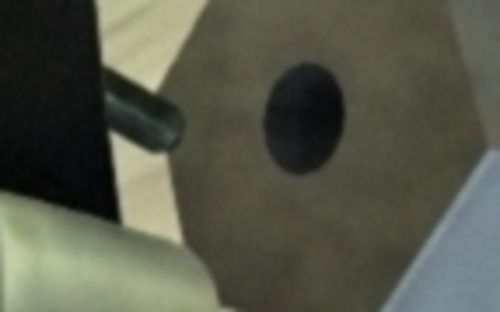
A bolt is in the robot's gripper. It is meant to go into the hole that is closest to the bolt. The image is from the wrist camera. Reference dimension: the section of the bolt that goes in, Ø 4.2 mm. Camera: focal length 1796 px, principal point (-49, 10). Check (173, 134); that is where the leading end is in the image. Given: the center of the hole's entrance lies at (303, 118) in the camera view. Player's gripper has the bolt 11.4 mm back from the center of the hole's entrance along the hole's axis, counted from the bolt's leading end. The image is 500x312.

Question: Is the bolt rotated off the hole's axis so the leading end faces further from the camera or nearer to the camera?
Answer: Nearer
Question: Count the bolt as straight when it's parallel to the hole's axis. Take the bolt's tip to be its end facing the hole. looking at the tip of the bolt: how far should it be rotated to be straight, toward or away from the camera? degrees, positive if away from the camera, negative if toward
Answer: +12°
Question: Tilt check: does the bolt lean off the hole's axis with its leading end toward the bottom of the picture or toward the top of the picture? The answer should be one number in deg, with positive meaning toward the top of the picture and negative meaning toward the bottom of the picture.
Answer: -18
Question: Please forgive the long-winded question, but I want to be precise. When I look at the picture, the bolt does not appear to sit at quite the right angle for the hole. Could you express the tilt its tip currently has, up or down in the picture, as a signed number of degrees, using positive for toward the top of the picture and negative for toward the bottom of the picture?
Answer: -18°
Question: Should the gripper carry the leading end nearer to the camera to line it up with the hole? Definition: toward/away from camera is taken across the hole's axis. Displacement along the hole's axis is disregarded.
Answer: Yes
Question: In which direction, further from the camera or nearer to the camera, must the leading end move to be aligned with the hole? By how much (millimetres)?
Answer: 2.2 mm nearer
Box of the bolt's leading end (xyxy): [157, 110, 190, 158]
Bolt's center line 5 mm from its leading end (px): (123, 106)
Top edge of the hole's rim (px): (311, 62)
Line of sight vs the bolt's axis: 63°
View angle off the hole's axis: 46°
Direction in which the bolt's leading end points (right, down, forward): [0.83, 0.46, 0.32]
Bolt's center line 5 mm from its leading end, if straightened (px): (124, 127)
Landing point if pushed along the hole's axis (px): (279, 151)
